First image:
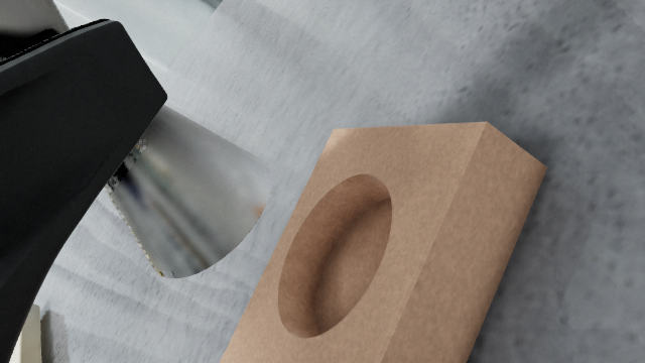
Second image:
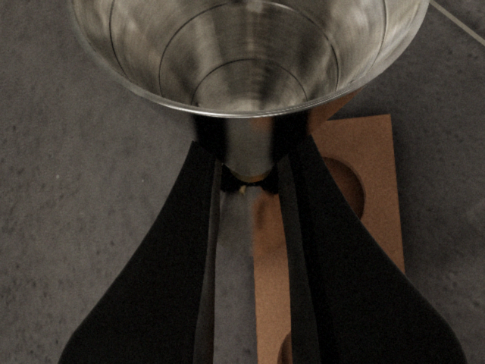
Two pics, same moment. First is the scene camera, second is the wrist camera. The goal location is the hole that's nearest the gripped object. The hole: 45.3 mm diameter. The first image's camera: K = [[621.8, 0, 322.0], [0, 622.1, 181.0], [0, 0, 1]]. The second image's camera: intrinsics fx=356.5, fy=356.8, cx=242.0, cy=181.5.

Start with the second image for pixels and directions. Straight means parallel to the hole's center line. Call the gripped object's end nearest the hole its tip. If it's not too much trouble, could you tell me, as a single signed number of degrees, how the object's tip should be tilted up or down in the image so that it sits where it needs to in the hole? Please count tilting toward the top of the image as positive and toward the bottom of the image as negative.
+14°

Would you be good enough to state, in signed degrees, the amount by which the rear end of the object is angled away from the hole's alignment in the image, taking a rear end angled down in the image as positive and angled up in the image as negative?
-14°

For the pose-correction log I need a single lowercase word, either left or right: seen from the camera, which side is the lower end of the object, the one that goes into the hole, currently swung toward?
left

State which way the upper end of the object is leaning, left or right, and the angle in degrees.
Right, 13 degrees

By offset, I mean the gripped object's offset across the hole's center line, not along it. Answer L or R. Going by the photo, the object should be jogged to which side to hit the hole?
R

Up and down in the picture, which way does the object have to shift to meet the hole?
Up
